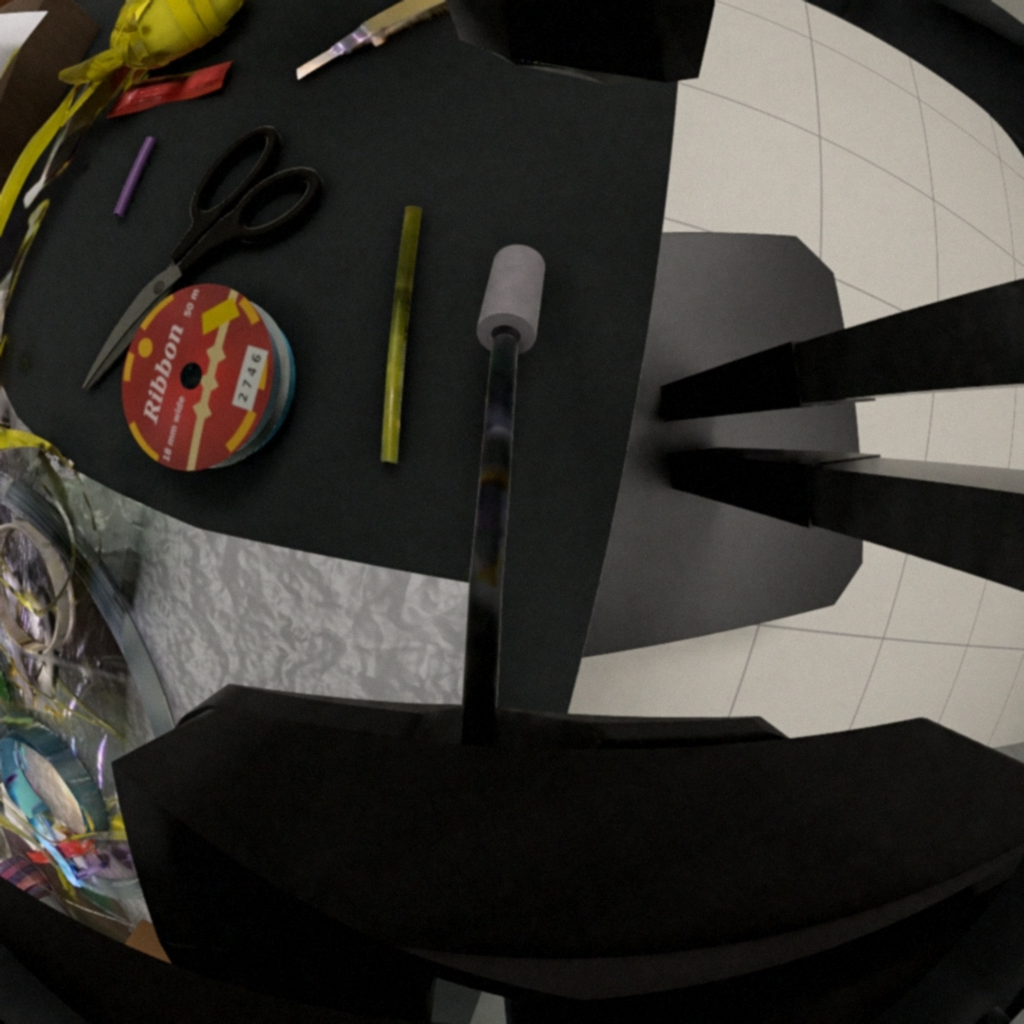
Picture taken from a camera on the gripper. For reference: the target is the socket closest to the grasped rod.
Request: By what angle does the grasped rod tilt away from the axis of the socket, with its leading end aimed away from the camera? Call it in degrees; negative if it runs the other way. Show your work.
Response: Leading end at (505, 339)
50 mm back along its center line: (494, 485)
If it were straight, that would be at (480, 478)
The difference has a component of 5.4 px further from the camera
At about 2.01 px/mm, that's 5.4 / 2.01 = 2.7 mm
Its rear end leans asin(2.7 / 50) = 3° that way, so its leading end points nearer to the camera
So: -3
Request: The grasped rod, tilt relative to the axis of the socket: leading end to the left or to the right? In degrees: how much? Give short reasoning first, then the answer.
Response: Leading end at (505, 339)
50 mm back along its center line: (494, 485)
If it were straight, that would be at (480, 478)
The difference has a component of 15.0 px to the right
At about 3.98 px/mm, that's 15.0 / 3.98 = 3.8 mm
Its rear end leans asin(3.8 / 50) = 4° that way, so its leading end points to the left
So: Left, 4 degrees
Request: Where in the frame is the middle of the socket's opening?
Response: (506, 335)
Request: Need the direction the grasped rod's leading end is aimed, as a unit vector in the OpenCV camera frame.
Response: [0.05, -0.91, 0.40]
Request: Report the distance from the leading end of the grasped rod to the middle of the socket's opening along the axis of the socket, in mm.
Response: 1.6 mm
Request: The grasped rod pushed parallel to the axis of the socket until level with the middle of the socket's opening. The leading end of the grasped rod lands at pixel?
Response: (505, 336)
